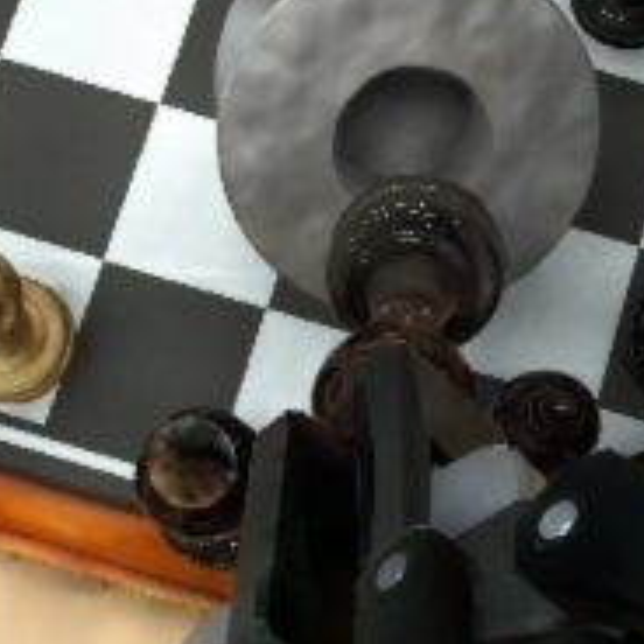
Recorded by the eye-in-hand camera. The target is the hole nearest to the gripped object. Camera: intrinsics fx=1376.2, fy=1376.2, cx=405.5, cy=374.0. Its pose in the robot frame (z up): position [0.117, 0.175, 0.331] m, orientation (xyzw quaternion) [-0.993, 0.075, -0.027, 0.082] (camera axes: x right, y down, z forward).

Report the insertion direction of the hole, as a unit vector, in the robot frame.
[0.00, 0.63, -0.78]
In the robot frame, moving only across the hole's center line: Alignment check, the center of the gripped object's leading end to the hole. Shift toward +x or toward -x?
+x
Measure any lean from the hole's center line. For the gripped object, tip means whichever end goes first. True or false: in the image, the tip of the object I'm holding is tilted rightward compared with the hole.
True
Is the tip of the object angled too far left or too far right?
Too far right
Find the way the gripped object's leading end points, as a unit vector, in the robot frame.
[0.19, 0.63, -0.76]
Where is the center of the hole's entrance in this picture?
(413, 145)
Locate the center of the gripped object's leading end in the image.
(417, 256)
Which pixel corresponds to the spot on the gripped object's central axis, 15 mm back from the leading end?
(412, 299)
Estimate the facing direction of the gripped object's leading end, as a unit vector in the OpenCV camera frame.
[0.06, -0.51, 0.86]
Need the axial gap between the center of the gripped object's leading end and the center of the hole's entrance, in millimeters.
48.0 mm
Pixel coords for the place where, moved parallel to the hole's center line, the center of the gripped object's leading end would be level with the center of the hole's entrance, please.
(383, 152)
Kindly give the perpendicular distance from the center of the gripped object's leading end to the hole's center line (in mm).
5.8 mm
